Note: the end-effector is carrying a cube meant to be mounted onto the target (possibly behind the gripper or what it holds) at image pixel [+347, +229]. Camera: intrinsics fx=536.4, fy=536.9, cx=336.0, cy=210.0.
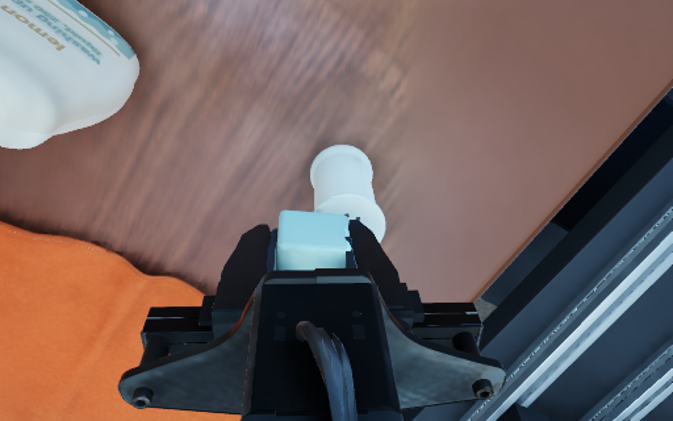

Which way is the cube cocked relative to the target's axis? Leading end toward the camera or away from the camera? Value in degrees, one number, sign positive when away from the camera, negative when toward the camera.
1
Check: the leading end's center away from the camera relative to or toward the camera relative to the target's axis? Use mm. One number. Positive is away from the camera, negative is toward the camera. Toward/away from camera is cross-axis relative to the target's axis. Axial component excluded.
-1
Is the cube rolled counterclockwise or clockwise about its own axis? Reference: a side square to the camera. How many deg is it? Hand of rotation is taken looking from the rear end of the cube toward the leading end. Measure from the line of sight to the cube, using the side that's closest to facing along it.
clockwise, 7°
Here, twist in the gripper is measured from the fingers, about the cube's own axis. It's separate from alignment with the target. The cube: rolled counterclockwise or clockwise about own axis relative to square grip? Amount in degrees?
clockwise, 5°
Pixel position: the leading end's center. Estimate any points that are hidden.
(311, 239)
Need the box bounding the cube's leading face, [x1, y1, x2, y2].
[275, 207, 348, 268]
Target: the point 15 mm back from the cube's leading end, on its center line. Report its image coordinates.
(311, 262)
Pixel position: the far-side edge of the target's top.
(348, 261)
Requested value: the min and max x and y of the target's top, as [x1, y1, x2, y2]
[308, 195, 385, 260]
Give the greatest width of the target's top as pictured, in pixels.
77 px
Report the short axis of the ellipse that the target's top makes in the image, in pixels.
65 px
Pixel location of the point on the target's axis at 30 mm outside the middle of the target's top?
(352, 276)
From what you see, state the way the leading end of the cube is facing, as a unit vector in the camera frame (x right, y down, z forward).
[-0.06, -0.49, 0.87]
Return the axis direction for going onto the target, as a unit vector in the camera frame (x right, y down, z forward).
[-0.04, -0.50, 0.87]
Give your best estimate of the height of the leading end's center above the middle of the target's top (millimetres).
7 mm
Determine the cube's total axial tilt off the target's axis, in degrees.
1°
